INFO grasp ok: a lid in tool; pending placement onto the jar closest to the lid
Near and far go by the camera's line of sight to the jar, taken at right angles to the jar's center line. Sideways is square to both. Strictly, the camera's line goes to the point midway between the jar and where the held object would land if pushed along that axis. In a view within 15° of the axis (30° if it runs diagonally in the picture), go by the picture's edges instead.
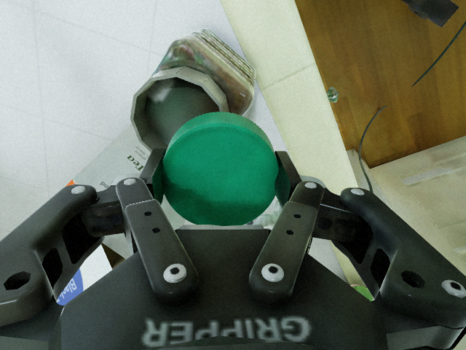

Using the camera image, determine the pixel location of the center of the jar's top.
[178, 124]
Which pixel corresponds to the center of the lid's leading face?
[220, 165]
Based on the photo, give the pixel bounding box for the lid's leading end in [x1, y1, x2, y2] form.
[165, 111, 274, 210]
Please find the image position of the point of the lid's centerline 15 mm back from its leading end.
[220, 176]
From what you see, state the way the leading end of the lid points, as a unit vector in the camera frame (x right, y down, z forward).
[-0.04, -0.46, 0.89]
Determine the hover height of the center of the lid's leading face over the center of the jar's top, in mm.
9.7 mm
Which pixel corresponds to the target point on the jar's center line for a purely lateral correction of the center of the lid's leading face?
[173, 130]
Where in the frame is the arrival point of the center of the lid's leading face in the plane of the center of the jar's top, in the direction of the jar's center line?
[223, 157]
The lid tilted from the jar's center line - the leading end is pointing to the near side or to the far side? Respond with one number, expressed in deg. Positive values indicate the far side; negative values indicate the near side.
8.5
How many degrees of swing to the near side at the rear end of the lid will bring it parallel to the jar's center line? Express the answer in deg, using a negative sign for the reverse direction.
-8.5
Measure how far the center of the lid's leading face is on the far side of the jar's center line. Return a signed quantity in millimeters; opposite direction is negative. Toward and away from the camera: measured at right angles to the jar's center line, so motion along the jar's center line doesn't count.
7.8
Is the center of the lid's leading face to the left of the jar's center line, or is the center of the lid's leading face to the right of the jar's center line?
Right
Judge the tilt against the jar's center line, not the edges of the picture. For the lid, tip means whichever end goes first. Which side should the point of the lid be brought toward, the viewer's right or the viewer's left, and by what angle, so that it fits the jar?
The viewer's right, 5.0°
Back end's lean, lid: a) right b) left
a
